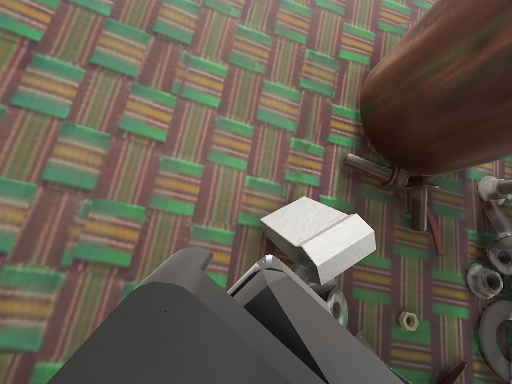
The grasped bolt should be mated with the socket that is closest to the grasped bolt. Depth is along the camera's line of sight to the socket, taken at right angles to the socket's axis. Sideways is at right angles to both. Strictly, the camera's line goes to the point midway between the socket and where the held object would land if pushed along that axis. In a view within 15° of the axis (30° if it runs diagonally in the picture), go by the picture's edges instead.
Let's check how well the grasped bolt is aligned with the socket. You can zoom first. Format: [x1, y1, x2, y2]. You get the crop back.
[260, 200, 360, 300]
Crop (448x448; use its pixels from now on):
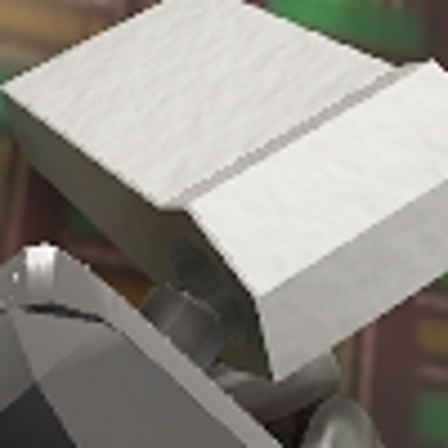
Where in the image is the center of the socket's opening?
(206, 290)
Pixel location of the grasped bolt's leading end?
(192, 308)
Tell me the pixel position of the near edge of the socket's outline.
(224, 279)
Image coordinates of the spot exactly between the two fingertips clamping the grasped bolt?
(82, 433)
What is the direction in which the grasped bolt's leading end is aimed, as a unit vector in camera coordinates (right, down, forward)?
[0.61, -0.66, 0.43]
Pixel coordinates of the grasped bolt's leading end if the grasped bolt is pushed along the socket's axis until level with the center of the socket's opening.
(207, 299)
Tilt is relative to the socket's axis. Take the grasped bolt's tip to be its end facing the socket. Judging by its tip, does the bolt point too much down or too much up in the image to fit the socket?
up
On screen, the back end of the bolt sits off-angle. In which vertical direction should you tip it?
Up
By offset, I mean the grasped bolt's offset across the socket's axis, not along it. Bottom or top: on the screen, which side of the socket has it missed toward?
bottom
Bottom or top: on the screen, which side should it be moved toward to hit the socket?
top
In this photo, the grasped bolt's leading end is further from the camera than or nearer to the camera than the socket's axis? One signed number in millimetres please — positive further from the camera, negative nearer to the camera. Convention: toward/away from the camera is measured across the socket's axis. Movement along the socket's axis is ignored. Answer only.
+2
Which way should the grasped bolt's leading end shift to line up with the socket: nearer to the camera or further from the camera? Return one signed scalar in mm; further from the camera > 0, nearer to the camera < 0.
-2
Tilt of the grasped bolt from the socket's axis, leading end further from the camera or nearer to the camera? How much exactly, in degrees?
3 degrees further
